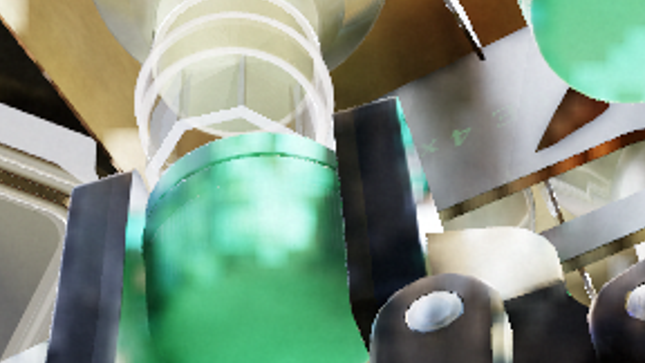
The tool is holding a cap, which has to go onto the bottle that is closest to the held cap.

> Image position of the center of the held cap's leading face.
(257, 214)
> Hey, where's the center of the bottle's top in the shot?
(231, 181)
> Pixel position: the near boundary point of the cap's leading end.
(262, 130)
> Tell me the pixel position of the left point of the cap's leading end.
(144, 219)
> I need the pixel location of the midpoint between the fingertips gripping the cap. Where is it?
(262, 207)
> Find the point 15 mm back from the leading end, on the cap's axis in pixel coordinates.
(268, 315)
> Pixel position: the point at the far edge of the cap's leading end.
(253, 290)
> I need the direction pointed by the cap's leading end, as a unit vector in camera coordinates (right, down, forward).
[-0.12, -0.67, 0.73]
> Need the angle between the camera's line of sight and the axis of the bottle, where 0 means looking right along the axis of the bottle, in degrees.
32°
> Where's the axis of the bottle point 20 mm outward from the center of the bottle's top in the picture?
(228, 278)
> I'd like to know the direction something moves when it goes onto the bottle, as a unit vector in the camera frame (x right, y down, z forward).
[-0.05, -0.50, 0.86]
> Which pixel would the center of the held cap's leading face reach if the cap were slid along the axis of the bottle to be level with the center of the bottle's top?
(258, 152)
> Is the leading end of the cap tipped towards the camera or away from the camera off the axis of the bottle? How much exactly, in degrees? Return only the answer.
Towards, 12°
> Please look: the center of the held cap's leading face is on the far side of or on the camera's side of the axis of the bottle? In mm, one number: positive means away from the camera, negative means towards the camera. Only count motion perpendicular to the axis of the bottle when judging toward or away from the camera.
-4
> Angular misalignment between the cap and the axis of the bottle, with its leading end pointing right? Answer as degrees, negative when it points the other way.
-5
